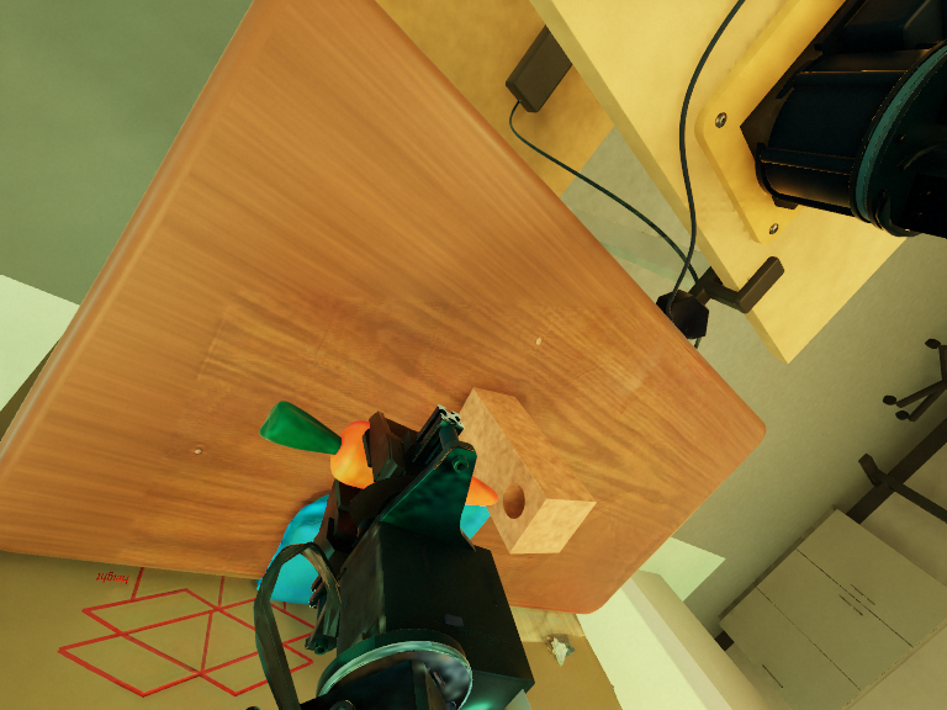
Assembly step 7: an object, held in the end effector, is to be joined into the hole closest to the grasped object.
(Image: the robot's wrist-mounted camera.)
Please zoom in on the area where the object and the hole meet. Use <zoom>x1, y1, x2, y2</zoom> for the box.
<zoom>440, 440, 570, 570</zoom>
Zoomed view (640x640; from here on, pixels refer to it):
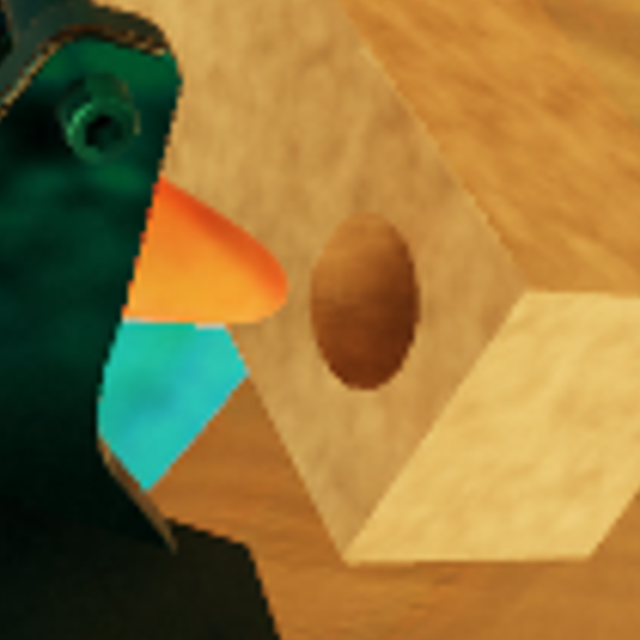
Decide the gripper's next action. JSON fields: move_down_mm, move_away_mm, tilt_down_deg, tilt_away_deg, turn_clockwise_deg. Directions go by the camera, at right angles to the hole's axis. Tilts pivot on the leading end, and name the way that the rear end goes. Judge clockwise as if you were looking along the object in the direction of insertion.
{"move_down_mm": 0.1, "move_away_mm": -2.5, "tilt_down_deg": 12, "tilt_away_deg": 3, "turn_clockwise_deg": 0}
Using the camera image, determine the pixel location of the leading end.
(280,293)
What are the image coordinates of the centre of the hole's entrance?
(363,300)
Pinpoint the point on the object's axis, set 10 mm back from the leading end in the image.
(213,270)
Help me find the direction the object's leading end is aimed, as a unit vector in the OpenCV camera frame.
[0.75, 0.42, 0.50]
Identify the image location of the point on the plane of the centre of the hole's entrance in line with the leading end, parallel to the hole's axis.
(348,297)
